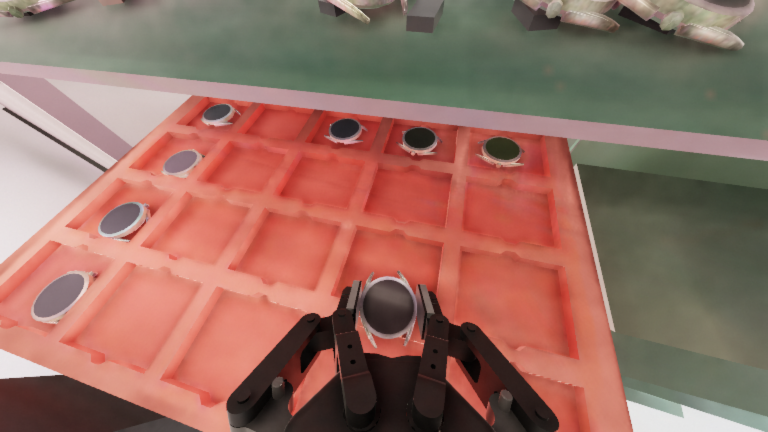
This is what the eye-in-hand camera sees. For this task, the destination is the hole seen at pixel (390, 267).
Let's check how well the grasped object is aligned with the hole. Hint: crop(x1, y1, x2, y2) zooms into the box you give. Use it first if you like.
crop(240, 60, 580, 400)
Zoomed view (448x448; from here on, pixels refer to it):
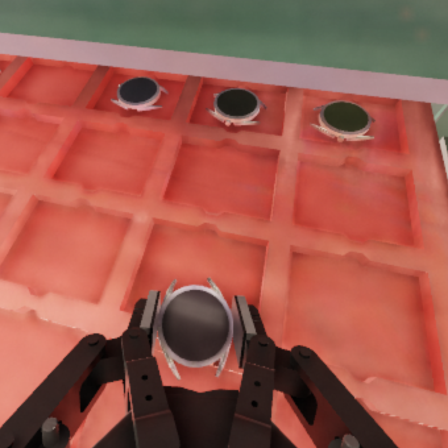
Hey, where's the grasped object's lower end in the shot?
(194, 325)
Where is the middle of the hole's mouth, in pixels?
(197, 273)
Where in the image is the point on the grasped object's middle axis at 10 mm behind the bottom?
(195, 323)
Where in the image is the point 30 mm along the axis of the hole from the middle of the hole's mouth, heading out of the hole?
(196, 258)
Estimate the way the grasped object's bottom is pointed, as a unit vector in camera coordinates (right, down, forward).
[-0.05, 0.45, 0.89]
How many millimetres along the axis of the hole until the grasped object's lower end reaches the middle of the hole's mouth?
Hard to tell from this far: about 0 to 10 mm. A closer look would settle it.
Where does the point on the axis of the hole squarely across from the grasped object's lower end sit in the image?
(197, 271)
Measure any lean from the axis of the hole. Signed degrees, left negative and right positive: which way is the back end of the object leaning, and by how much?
+6°
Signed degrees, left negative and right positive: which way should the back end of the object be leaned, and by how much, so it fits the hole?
-6°
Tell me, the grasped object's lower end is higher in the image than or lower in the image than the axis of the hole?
lower
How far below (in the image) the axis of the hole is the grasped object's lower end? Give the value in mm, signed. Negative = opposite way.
+35.1
